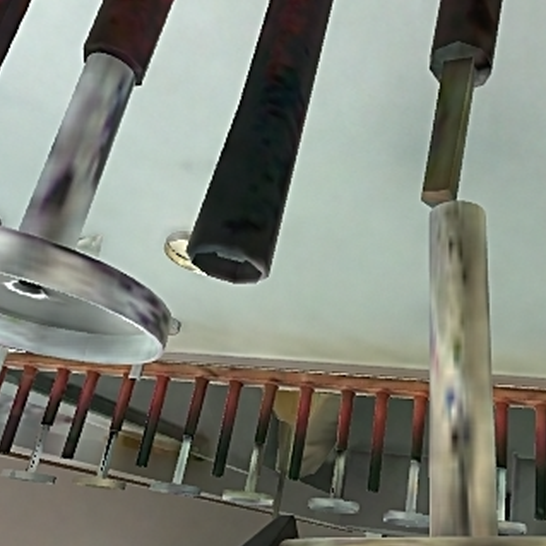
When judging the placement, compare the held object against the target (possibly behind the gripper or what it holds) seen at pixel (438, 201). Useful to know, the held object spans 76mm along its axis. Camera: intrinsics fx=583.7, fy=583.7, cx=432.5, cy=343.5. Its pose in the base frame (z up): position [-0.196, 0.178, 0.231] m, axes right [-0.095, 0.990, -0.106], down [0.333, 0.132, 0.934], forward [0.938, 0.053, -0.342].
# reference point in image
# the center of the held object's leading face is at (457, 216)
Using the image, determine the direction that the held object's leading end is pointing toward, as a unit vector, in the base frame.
[-0.01, -0.11, -0.99]
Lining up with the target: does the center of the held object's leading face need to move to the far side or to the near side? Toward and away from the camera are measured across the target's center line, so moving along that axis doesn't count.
Far side
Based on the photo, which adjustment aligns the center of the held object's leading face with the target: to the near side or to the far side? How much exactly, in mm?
5.3 mm to the far side
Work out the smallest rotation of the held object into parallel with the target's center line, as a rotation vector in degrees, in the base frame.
[6, 0, 0]
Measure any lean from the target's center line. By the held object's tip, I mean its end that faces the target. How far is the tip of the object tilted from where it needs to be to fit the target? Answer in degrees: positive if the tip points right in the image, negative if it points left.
-6°
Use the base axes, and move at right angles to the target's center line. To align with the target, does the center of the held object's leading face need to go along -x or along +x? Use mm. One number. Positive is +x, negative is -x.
5.6
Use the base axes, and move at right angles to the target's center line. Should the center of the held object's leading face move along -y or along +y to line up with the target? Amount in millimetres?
4.2 mm -y
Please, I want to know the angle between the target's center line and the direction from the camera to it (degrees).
56
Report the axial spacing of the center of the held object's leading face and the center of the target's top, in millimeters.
6.7
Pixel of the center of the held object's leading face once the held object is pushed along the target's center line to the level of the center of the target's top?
(460, 190)
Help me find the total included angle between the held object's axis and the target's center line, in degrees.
6
